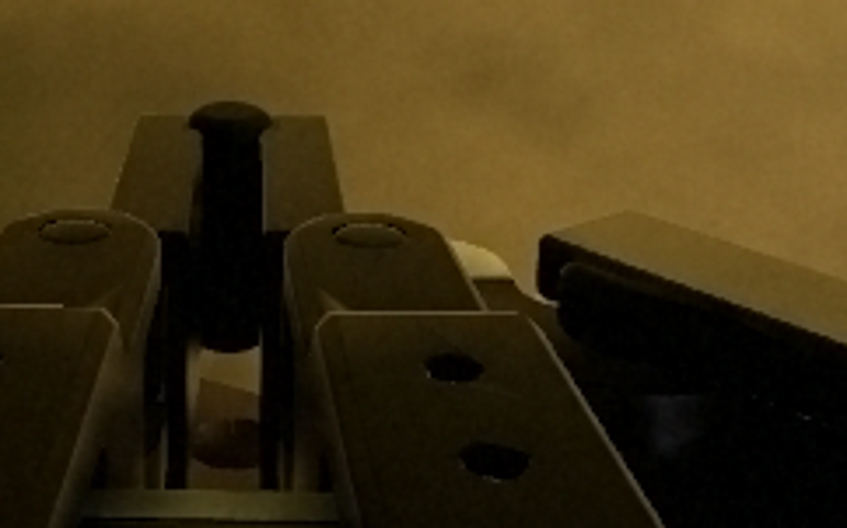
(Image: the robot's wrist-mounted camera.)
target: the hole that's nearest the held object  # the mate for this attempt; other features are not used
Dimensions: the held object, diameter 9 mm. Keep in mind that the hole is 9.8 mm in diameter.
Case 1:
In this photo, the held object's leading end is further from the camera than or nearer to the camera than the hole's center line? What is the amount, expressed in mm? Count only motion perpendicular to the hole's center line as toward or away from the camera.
3 mm further

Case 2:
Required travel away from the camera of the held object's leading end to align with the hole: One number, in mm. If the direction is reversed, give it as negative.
-3

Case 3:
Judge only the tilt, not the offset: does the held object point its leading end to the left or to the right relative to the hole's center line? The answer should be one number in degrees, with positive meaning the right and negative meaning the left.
0

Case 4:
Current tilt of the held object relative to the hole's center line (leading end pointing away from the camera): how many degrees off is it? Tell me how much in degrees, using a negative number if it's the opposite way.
1

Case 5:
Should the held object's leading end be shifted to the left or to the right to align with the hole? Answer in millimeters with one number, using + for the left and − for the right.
-1

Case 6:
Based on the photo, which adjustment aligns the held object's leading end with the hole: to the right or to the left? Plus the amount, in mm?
1 mm right
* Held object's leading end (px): (228, 339)
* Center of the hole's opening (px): (233, 443)
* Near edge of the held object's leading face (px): (228, 360)
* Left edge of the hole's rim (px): (185, 442)
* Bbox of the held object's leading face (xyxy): [185, 319, 271, 360]
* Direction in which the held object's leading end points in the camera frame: [-0.01, 0.97, 0.25]
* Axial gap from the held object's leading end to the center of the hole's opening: 10 mm
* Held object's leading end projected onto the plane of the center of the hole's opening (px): (228, 425)
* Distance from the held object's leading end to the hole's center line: 3 mm
